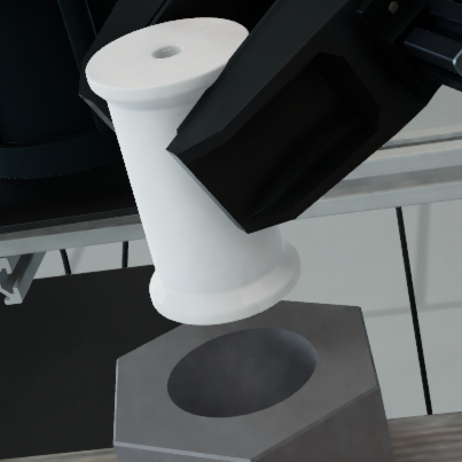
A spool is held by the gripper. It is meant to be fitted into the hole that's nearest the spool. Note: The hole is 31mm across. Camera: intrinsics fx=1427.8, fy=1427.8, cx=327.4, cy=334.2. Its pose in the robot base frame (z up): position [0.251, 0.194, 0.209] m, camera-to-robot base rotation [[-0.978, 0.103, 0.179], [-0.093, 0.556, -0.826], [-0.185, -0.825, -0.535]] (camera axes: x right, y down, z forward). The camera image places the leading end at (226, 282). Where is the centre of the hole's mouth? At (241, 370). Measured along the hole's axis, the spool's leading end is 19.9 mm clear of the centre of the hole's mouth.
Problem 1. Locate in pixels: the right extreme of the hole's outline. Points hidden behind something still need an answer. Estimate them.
(315, 351)
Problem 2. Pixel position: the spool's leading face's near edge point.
(237, 321)
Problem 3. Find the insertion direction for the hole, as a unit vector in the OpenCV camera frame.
[0.19, 0.82, 0.53]
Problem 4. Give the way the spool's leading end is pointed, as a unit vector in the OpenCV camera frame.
[0.18, 0.82, 0.55]
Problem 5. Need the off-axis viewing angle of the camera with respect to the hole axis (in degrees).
57 degrees
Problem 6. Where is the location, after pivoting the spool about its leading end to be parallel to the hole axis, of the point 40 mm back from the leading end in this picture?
(177, 96)
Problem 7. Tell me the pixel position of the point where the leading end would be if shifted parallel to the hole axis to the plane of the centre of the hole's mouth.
(248, 364)
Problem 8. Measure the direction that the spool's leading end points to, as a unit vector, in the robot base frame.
[0.01, -0.01, -1.00]
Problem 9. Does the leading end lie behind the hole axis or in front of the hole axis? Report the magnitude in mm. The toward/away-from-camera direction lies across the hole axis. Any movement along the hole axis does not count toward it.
Behind, 1.6 mm
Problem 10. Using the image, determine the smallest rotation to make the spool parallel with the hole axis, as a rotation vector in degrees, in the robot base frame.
[1, 1, 0]
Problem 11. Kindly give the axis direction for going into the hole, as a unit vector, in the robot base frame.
[0.00, 0.00, -1.00]
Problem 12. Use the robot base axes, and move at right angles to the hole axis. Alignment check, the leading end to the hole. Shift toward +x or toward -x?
+x
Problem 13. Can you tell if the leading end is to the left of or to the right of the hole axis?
Right
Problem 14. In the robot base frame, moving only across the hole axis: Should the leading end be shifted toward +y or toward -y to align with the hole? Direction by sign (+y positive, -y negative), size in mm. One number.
2.0
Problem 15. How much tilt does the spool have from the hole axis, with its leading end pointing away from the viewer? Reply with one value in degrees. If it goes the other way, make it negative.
1
